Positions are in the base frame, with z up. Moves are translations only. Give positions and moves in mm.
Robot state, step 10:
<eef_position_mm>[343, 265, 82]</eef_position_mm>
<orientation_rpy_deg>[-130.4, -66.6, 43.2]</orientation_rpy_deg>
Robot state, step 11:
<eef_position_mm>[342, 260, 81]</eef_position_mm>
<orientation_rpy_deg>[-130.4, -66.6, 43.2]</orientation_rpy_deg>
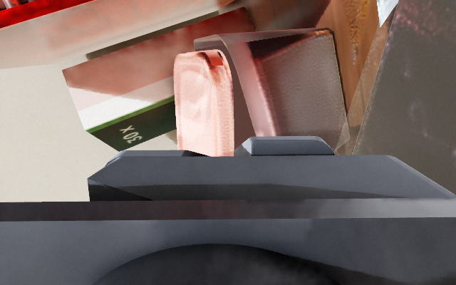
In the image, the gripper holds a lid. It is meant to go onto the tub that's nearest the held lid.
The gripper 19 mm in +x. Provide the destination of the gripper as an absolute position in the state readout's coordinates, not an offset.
[361, 260, 81]
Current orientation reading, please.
[-130.4, -66.6, 43.2]
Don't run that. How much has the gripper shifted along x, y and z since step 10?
[-1, -5, -1]
